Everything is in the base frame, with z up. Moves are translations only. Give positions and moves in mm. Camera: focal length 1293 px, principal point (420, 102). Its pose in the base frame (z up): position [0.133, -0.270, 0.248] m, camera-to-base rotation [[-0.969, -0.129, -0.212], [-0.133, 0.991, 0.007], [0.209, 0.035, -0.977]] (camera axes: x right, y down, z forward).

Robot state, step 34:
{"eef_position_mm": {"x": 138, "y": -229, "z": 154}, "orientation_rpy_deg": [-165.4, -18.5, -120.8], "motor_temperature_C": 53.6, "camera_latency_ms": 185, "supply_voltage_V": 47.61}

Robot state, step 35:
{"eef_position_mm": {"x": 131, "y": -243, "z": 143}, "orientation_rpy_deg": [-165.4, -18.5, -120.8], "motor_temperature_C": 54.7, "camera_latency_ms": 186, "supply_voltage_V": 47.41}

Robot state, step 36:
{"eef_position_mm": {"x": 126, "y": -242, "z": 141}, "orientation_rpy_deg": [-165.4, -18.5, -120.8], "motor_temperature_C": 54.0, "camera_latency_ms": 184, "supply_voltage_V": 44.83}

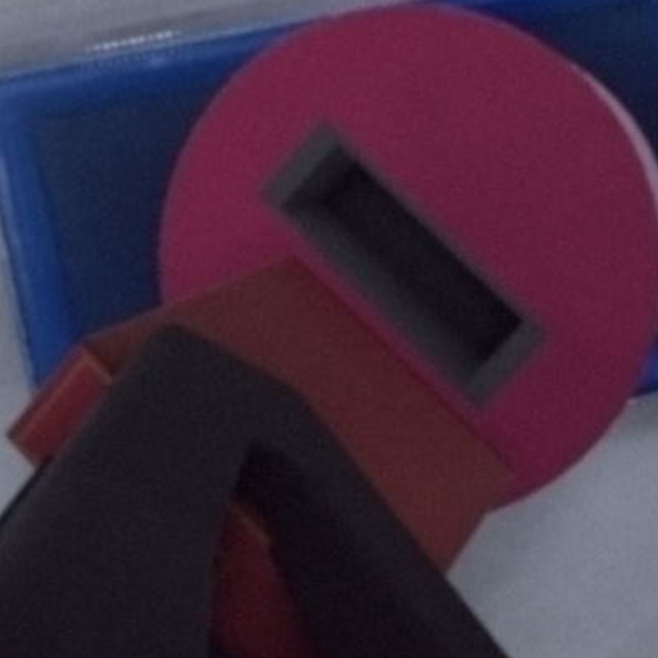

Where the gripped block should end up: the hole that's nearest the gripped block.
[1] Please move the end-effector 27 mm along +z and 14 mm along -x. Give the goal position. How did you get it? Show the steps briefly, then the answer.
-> Now at {"x": 126, "y": -242, "z": 141}
Move by {"x": -14, "y": 0, "z": 27}
x: 126 - 14 = 112
y: -242 + 0 = -242
z: 141 + 27 = 168
Answer: {"x": 112, "y": -242, "z": 168}

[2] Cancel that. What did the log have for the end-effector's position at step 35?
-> {"x": 131, "y": -243, "z": 143}

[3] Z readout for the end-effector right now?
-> 141 mm
